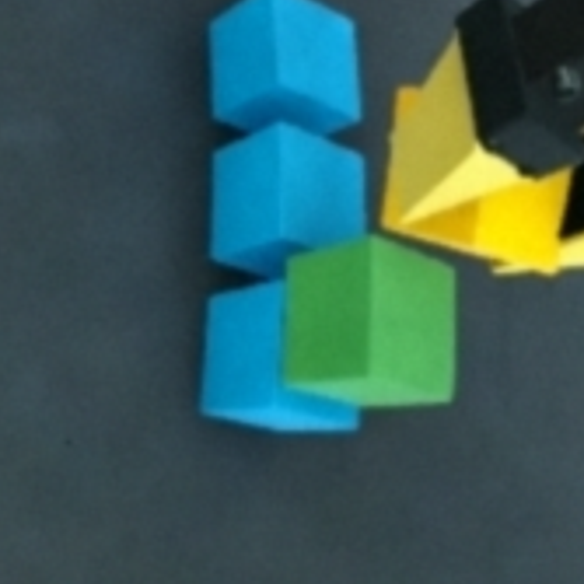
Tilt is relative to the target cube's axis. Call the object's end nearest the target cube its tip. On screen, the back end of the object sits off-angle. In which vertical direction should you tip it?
Up
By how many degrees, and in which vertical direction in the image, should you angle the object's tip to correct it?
16° down
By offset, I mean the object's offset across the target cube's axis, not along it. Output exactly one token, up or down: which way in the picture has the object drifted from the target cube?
down
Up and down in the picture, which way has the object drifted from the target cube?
Down
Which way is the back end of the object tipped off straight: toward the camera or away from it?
The back end is tipped toward the camera.
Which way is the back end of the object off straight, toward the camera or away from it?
Toward the camera, by 11°.
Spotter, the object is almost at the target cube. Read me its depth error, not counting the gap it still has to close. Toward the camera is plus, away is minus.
-4.2 mm
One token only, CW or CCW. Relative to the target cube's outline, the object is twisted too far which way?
CCW
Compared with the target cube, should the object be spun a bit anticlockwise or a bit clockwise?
clockwise
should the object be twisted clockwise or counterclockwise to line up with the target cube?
clockwise
